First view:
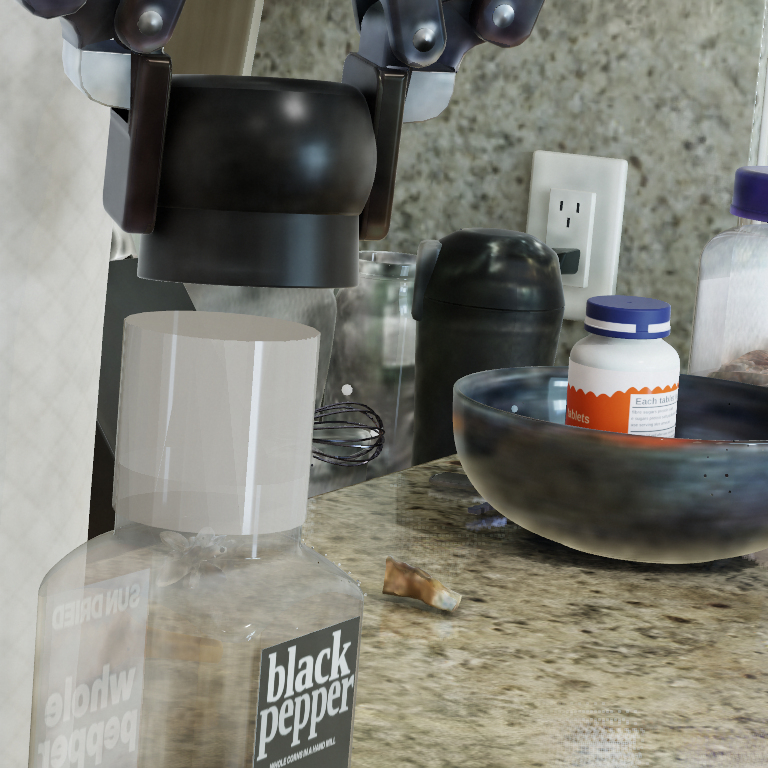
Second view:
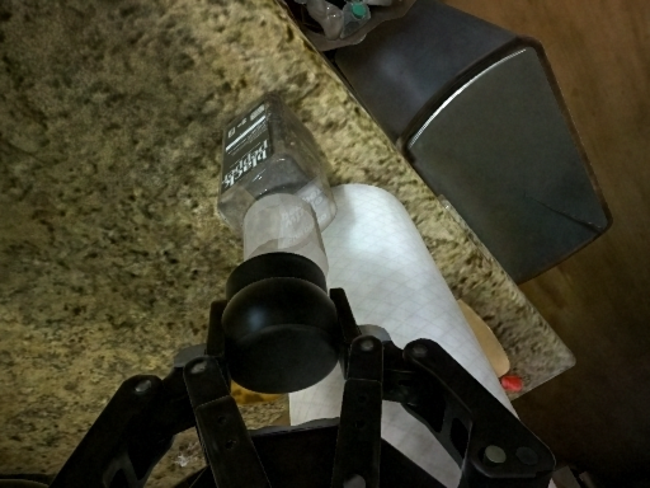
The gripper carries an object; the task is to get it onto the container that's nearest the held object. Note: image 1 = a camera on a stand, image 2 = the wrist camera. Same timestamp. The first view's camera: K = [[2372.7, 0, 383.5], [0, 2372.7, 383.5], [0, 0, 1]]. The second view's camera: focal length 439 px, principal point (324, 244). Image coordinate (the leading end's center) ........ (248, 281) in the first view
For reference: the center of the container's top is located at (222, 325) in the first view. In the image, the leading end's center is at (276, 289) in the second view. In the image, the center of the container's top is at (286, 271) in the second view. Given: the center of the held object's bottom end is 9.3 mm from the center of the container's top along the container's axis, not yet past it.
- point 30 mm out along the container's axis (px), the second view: (292, 315)
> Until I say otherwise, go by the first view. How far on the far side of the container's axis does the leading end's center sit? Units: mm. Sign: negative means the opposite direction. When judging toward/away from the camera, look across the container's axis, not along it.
4
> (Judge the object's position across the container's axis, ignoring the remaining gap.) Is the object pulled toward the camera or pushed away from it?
pushed
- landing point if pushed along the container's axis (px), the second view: (275, 276)
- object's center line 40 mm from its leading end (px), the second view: (283, 360)
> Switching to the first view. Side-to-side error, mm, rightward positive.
5 mm
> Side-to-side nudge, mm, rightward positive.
-5 mm
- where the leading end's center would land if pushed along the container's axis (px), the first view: (245, 324)
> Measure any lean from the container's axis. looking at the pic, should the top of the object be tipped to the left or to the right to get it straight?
right
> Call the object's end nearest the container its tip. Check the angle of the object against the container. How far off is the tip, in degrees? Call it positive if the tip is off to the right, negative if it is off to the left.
+1.7°
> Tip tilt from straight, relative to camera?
4.3° toward the camera.
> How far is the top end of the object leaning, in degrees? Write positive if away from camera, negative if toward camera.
+4.3°
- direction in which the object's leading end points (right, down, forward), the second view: [-0.16, -0.65, 0.75]
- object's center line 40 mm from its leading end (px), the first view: (255, 94)
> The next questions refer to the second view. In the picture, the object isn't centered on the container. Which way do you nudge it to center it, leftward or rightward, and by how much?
Rightward, 6 mm
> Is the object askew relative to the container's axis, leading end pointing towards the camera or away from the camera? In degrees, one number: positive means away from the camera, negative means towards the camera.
-4.7
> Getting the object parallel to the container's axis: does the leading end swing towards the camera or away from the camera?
away
